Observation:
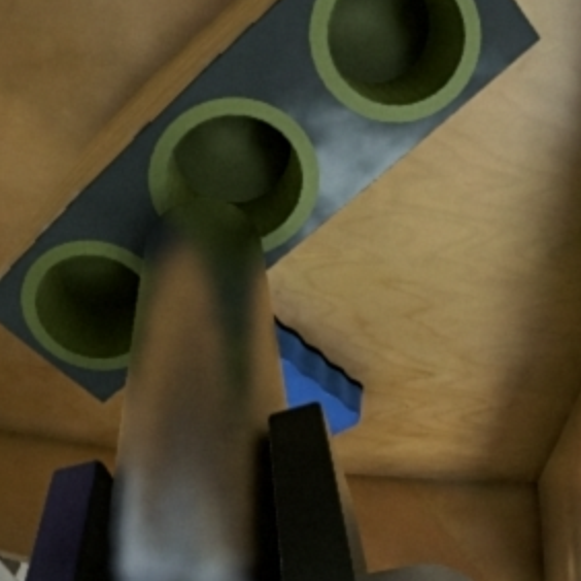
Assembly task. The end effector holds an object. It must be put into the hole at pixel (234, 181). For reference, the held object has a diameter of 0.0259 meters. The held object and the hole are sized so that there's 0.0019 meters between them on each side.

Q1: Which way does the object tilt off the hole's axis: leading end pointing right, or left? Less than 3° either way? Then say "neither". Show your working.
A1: Leading end at (203, 247)
50 mm back along its center line: (204, 408)
If it were straight, that would be at (195, 390)
The difference has a component of 8.8 px right
At about 6.38 px/mm, that's 8.8 / 6.38 = 1.4 mm
Its back end leans asin(1.4 / 50) = 2° that way, so its leading end points left
=> neither

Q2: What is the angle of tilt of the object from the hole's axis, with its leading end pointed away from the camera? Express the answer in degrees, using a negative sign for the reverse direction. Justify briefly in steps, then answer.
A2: If it were straight, the object would be seen about 26° from end-on
It's seen about 31° from end-on
Its back end leans 31 - 26 = 5° away from the camera, so its leading end points towards the camera
=> -5

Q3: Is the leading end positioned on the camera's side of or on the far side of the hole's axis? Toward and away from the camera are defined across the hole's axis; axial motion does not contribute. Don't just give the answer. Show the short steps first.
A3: Leading end at (203, 247), hole at (234, 181)
Gap along the axis ≈ 1.5 mm
Pushed straight in, it lands at (203, 244)
Its miss has a component of 63.4 px away from the camera
Scale that way ≈ 4.18 px/mm
Offset = 63.4 / 4.18 = 15.2 mm
=> Far side

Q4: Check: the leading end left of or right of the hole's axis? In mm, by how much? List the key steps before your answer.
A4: Leading end at (203, 247), hole at (234, 181)
Gap along the axis ≈ 1.5 mm
Pushed straight in, it lands at (203, 244)
Its miss has a component of 30.0 px left
Scale that way ≈ 4.55 px/mm
Offset = 30.0 / 4.55 = 6.6 mm
=> Left, 6.6 mm

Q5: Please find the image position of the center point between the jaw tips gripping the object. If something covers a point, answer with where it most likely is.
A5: (208, 484)

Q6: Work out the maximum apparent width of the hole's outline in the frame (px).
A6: 138 px

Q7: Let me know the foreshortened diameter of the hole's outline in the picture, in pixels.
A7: 128 px

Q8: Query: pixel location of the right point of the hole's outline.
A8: (302, 182)

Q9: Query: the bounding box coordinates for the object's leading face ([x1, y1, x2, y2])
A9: [146, 195, 260, 294]

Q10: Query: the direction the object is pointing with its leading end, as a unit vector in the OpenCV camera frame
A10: [0.01, -0.55, 0.83]

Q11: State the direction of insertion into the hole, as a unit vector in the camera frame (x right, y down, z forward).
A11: [0.04, -0.49, 0.87]

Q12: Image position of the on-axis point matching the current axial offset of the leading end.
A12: (234, 183)
